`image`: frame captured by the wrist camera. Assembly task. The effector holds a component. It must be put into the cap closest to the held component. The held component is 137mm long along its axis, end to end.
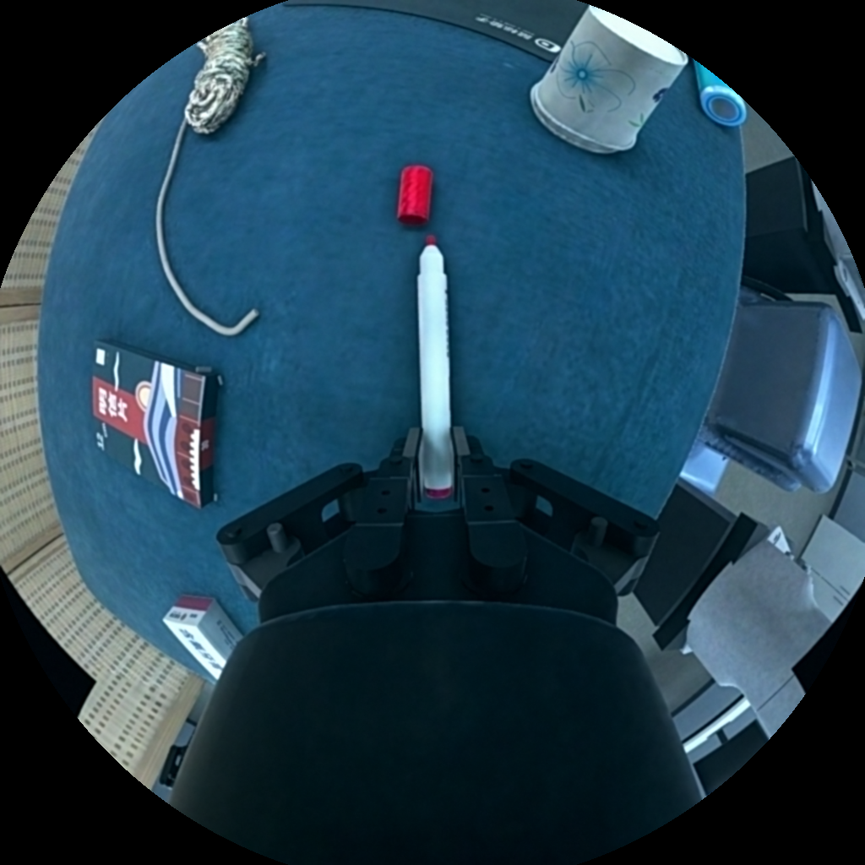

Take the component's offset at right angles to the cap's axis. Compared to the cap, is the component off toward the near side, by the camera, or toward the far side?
Toward the far side, 4.2 mm.
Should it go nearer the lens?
Yes
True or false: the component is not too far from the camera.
False
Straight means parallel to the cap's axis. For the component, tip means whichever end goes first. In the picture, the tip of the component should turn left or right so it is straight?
right
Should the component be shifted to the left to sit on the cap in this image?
Yes
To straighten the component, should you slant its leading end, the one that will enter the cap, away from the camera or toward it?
toward
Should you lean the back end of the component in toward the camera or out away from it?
away
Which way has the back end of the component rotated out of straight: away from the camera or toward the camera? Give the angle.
Toward the camera, 9°
